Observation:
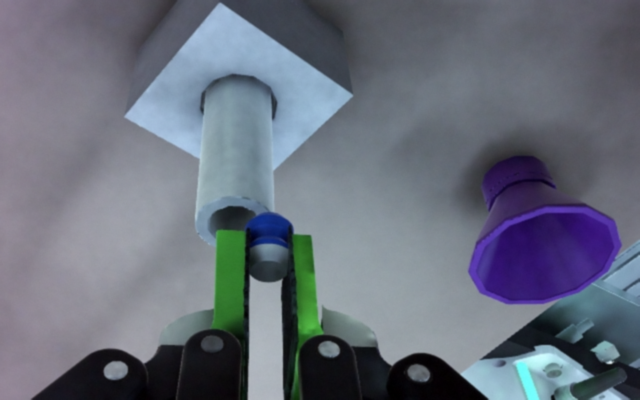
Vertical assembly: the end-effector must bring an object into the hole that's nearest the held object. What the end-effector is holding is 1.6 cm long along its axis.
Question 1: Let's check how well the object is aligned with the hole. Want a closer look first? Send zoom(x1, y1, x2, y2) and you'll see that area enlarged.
zoom(170, 120, 350, 300)
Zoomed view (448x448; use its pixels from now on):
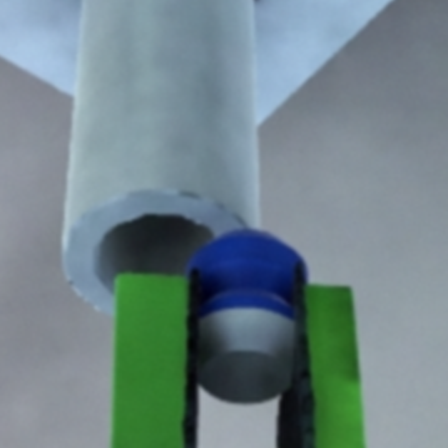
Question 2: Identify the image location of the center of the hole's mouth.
x=161, y=262
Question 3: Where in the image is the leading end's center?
x=247, y=257
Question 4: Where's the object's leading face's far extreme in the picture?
x=246, y=291
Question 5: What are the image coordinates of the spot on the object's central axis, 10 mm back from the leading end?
x=245, y=331
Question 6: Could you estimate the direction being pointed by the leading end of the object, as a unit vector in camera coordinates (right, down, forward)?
[-0.03, -0.75, 0.66]
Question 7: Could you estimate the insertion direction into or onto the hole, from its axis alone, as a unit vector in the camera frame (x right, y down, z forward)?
[-0.06, -0.70, 0.71]
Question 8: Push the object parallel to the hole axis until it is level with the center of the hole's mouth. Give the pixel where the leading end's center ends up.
x=247, y=228
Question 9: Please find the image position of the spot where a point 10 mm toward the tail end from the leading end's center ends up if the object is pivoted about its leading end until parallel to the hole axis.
x=249, y=326
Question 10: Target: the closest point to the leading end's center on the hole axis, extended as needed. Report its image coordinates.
x=161, y=291
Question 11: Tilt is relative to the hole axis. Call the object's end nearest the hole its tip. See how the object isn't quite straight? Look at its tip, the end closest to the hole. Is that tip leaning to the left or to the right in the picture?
Right
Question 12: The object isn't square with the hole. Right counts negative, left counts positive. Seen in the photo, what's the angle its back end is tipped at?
2°
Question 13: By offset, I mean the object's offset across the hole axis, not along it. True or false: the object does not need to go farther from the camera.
False
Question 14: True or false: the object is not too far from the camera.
True
